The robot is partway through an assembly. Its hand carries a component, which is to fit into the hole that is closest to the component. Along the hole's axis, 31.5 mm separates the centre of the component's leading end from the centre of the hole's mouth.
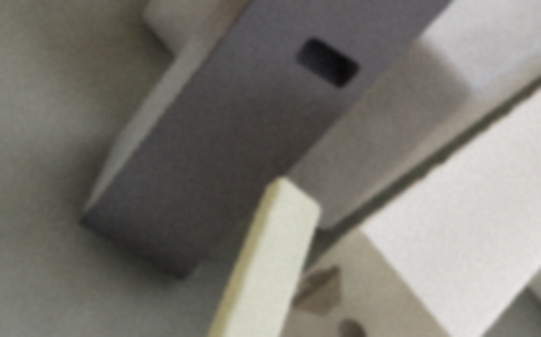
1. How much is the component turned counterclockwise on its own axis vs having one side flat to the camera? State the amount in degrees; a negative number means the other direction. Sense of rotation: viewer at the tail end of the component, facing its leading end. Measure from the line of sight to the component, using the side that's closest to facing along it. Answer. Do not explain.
-25.9

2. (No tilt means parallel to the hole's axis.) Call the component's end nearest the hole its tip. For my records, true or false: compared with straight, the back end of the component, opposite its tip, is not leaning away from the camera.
False

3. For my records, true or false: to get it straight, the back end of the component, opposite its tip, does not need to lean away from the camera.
True

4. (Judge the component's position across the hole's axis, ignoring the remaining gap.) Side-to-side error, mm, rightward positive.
-0.7 mm

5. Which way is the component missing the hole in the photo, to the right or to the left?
It's missing it to the left.

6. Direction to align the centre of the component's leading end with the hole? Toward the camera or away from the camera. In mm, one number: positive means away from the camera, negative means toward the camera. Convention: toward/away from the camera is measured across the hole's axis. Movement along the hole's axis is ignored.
-0.9

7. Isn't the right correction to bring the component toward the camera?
Yes

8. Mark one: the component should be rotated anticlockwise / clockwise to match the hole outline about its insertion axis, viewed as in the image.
anticlockwise

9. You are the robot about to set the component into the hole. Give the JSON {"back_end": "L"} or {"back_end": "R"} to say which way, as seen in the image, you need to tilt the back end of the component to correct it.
{"back_end": "R"}

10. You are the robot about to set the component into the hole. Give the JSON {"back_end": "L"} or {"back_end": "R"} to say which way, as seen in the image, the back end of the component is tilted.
{"back_end": "L"}

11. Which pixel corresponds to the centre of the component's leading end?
[295, 195]

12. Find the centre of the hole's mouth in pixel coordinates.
[327, 63]

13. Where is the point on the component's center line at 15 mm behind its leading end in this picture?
[266, 275]

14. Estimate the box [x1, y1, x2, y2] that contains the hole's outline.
[291, 35, 363, 90]

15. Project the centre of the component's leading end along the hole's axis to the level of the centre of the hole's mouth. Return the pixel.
[322, 66]
